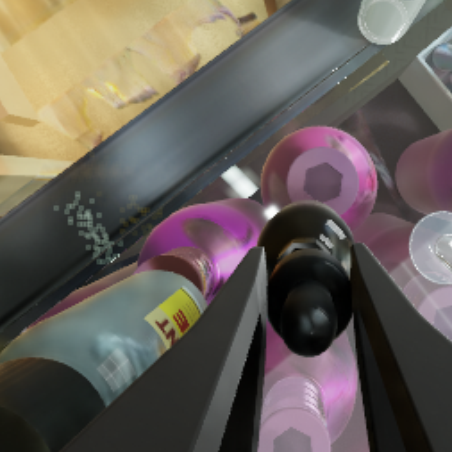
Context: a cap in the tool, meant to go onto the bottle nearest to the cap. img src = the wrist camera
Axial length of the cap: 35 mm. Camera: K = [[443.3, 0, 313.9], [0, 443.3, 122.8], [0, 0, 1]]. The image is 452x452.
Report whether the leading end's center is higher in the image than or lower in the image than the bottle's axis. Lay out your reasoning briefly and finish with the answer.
Leading end at [309, 289], bottle at [304, 271]
Gap along the axis ≈ 8.1 mm
Pushed straight on, it lands at [309, 282]
Its miss has a component of 11.5 px toward the bottom of the picture
Scale that way ≈ 3.61 px/mm
Offset = 11.5 / 3.61 = 3.2 mm
So: lower
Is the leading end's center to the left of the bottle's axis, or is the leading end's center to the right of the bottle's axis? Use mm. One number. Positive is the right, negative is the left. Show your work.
Leading end at [309, 289], bottle at [304, 271]
Gap along the axis ≈ 8.1 mm
Pushed straight on, it lands at [309, 282]
Its miss has a component of 5.1 px to the right
Scale that way ≈ 3.48 px/mm
Offset = 5.1 / 3.48 = 1.5 mm
So: 1.5
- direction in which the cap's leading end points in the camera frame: [0.00, 0.13, 0.99]
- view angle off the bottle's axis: 11°
